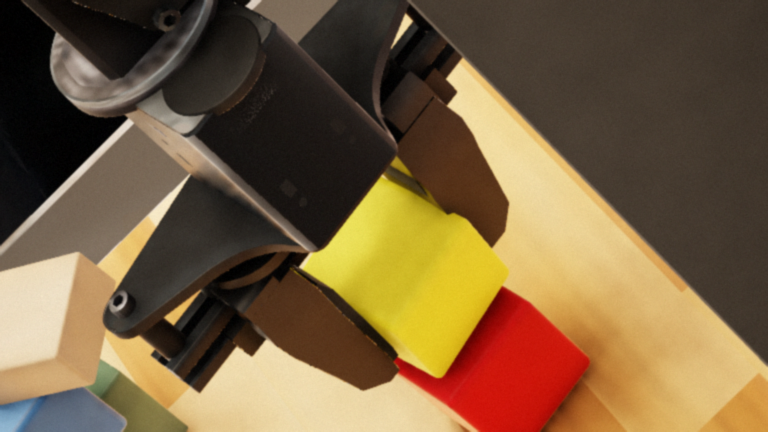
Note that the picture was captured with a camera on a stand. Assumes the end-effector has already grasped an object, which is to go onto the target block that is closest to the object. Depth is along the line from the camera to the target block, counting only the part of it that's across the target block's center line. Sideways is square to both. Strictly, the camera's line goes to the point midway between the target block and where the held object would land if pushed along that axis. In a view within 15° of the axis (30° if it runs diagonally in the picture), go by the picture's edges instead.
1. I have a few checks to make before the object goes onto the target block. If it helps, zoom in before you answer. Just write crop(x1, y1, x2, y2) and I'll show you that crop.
crop(270, 152, 550, 432)
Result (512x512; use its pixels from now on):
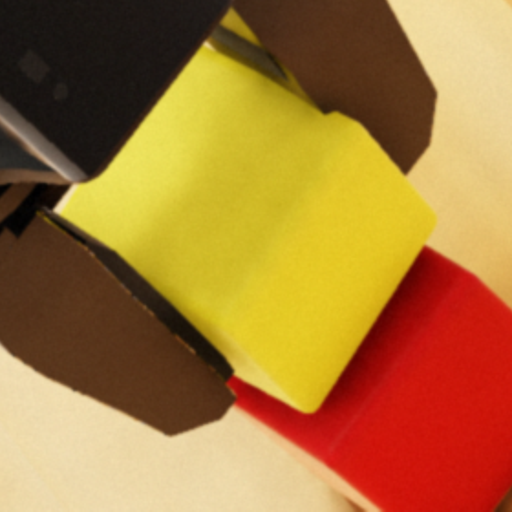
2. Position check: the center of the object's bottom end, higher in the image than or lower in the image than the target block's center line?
Higher
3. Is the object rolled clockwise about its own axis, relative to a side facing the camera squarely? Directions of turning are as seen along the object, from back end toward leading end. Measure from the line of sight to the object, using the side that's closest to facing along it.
No
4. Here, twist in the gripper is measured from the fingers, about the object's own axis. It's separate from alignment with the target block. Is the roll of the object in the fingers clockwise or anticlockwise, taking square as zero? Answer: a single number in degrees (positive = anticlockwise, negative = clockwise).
5.8
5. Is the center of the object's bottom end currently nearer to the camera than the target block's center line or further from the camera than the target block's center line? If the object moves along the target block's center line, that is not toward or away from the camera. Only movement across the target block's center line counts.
Further
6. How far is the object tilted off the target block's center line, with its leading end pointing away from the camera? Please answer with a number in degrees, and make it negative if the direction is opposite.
15.4
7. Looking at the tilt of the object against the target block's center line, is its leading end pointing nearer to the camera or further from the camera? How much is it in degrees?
Further, 15.4 degrees
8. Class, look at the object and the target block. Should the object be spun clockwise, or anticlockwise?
clockwise
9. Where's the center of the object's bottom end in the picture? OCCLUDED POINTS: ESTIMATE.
(289, 272)
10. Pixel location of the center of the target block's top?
(330, 323)
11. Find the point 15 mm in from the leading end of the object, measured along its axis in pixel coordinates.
(245, 223)
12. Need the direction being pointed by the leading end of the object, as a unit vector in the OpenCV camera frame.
[0.37, 0.42, 0.83]
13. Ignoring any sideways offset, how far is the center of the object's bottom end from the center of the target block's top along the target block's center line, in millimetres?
6 mm
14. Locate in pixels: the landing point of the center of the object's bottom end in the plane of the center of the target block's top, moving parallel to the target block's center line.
(316, 296)
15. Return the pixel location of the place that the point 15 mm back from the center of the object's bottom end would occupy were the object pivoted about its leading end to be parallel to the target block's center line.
(222, 211)
